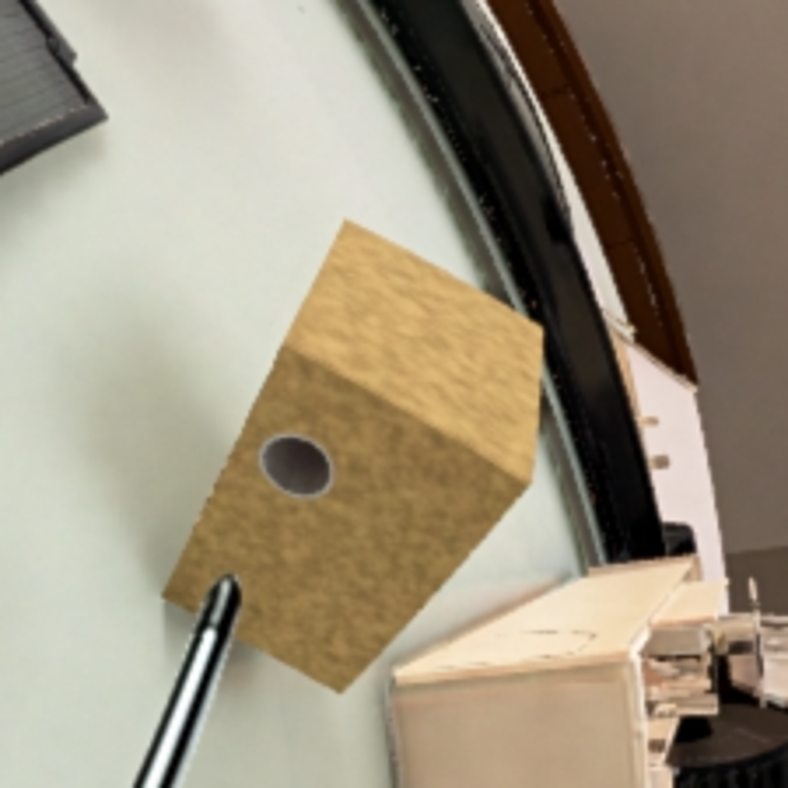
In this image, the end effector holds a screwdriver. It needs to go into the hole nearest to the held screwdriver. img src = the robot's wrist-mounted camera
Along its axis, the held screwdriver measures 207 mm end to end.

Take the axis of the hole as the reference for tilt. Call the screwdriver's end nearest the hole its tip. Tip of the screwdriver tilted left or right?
Left
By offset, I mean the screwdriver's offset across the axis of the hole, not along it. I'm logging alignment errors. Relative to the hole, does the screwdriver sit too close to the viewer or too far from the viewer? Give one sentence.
It sits too far from the viewer.
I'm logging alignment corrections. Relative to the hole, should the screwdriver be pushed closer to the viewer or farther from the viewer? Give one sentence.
It should be pushed closer to the viewer.
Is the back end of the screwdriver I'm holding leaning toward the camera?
Yes.
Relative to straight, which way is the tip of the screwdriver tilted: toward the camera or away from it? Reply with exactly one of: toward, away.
away
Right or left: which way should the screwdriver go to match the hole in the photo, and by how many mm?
Right, 2.2 mm
